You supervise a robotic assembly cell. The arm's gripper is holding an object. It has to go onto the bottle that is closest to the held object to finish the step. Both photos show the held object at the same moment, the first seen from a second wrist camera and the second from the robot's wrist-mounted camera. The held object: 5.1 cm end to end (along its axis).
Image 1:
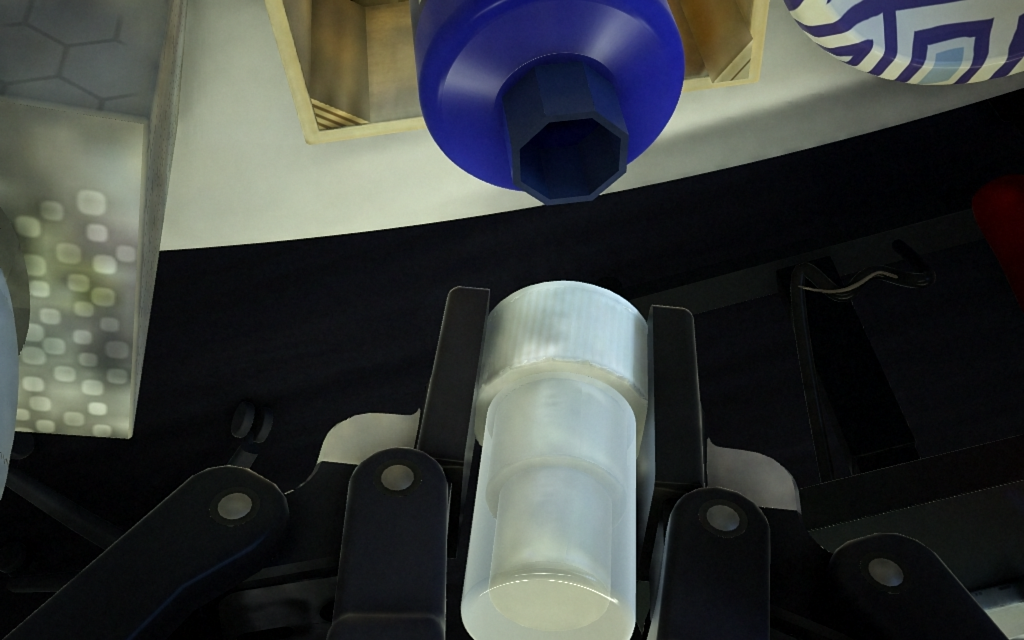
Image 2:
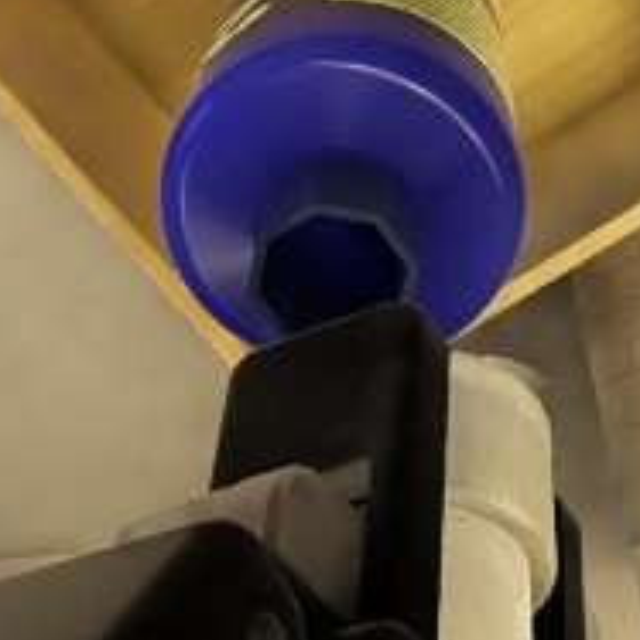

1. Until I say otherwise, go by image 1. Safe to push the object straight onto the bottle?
No. Tilt the object's back end 10 degrees right and 11 degrees farther from the camera, pivoting on its leading end. Shift the object 7.2 mm right and 7.6 mm closer to the camera. Then slide it straight on.
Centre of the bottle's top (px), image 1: (569, 160)
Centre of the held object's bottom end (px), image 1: (566, 347)
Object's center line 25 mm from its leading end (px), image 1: (558, 465)
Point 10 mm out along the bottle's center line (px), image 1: (578, 199)
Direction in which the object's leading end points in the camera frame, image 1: [0.09, -0.65, 0.75]
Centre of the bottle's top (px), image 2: (333, 281)
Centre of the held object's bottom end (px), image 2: (416, 439)
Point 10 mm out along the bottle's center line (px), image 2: (328, 320)
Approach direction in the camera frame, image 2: [0.04, -0.47, 0.88]
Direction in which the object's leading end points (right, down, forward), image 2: [0.06, -0.67, 0.74]
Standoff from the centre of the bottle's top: 34.9 mm
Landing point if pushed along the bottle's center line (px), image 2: (416, 283)
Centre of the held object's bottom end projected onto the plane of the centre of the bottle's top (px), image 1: (537, 200)
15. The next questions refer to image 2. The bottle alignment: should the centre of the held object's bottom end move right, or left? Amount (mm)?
10.5 mm left
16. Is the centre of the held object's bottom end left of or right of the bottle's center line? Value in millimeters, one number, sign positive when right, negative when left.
10.5
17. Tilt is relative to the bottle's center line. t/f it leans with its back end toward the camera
false
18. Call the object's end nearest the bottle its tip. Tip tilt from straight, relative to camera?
15° toward the camera.
